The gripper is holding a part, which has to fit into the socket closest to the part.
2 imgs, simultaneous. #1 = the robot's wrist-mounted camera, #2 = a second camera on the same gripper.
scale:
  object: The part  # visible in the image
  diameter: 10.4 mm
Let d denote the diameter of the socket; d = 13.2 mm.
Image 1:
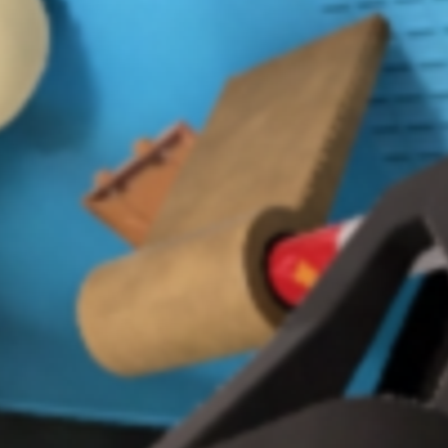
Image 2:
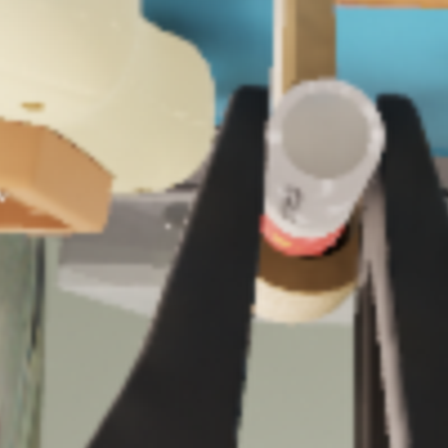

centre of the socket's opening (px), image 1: (291, 272)
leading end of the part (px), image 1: (285, 274)
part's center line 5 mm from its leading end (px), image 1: (308, 268)
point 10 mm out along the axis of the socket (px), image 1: (338, 259)
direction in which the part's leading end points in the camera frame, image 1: [-0.81, 0.26, 0.53]
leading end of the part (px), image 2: (301, 214)
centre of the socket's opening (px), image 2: (309, 203)
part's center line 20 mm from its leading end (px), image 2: (310, 183)
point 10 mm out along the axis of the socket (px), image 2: (314, 188)
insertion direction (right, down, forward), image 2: [-0.08, 0.27, 0.96]
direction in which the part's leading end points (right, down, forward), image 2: [-0.08, 0.27, 0.96]
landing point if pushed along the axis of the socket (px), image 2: (301, 214)
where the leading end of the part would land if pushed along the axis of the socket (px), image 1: (284, 275)
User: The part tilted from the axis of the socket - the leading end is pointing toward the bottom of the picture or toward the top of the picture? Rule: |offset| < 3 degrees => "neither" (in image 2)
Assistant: neither
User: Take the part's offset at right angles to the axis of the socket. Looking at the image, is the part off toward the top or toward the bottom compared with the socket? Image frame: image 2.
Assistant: It's off toward the bottom of the image.
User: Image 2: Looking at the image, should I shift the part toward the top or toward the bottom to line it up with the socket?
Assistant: Shift it toward the top of the image.
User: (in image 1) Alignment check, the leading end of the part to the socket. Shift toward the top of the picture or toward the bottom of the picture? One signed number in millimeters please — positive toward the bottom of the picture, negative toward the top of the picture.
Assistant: 0
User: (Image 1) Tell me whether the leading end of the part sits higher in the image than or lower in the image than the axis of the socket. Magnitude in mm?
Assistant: 0 mm
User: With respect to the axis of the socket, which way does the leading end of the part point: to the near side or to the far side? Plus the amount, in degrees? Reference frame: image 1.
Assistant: 0.1 degrees to the near side
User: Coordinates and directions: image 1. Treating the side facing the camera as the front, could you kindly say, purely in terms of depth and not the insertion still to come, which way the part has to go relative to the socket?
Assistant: Toward the back
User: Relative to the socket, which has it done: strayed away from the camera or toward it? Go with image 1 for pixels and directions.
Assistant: toward
